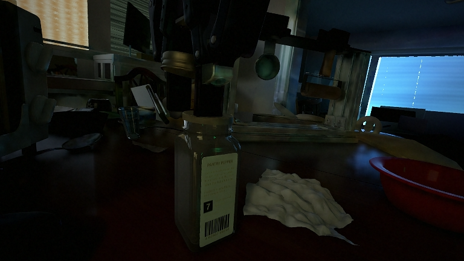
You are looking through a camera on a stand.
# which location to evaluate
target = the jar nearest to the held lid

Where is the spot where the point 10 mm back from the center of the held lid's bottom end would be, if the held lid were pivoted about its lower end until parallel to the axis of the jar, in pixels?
(191, 62)
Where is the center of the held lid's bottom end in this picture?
(190, 75)
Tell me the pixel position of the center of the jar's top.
(208, 113)
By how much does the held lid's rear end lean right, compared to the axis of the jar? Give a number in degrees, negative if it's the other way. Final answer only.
5
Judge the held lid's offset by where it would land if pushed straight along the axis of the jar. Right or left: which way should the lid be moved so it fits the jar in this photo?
right
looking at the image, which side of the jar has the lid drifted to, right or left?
left
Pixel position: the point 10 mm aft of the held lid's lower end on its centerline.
(192, 62)
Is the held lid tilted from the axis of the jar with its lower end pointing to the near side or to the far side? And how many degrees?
4 degrees to the near side
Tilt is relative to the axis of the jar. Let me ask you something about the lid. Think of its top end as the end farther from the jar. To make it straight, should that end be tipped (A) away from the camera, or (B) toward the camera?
B
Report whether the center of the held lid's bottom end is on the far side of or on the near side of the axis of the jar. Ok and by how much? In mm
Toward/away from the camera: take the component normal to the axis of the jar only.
Unclear from this view: probably between 1 mm to the near side and 24 mm to the far side. A closer look or another angle would help.
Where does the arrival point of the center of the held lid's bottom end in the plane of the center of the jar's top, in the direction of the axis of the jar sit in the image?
(188, 110)
